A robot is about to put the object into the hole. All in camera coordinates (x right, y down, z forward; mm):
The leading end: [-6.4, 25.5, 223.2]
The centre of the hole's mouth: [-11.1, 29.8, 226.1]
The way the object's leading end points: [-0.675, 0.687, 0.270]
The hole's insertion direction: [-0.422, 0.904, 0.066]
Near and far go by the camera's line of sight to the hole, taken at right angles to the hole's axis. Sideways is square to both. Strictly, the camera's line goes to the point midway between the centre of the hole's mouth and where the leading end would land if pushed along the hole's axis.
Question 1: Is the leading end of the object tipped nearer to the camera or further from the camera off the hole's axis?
Further

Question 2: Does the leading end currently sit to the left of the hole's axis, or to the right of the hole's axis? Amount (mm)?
Right, 2 mm

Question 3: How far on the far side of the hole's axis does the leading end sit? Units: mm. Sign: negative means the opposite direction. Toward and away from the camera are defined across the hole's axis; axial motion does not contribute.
-2

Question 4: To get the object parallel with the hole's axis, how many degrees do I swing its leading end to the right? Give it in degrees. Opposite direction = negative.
19
